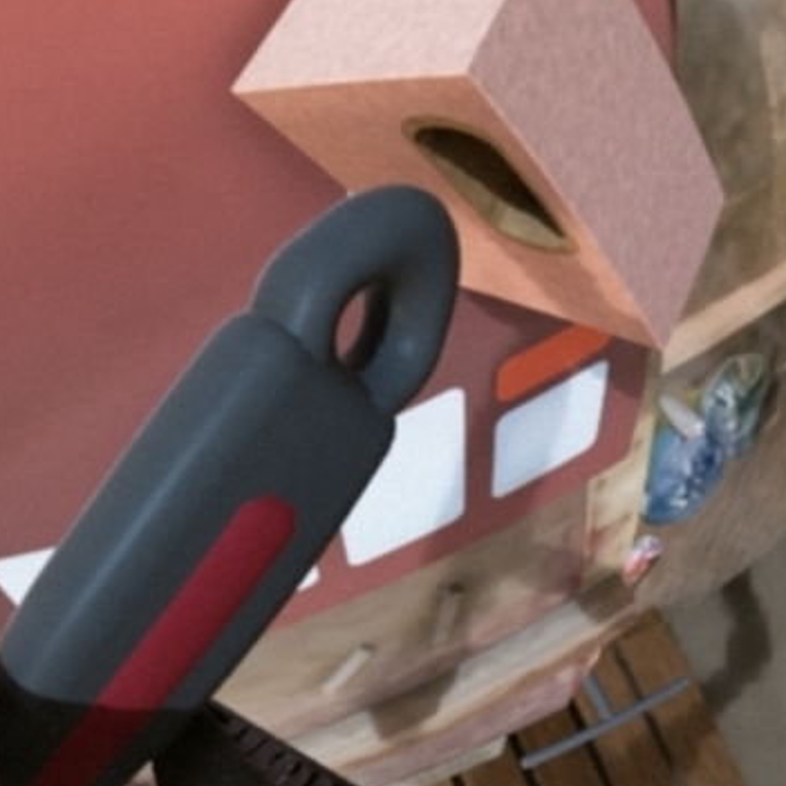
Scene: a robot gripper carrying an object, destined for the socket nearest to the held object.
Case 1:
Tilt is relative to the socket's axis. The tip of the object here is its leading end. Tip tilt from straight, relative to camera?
5° away from the camera.

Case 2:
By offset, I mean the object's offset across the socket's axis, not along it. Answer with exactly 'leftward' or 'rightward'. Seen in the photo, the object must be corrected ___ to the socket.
rightward
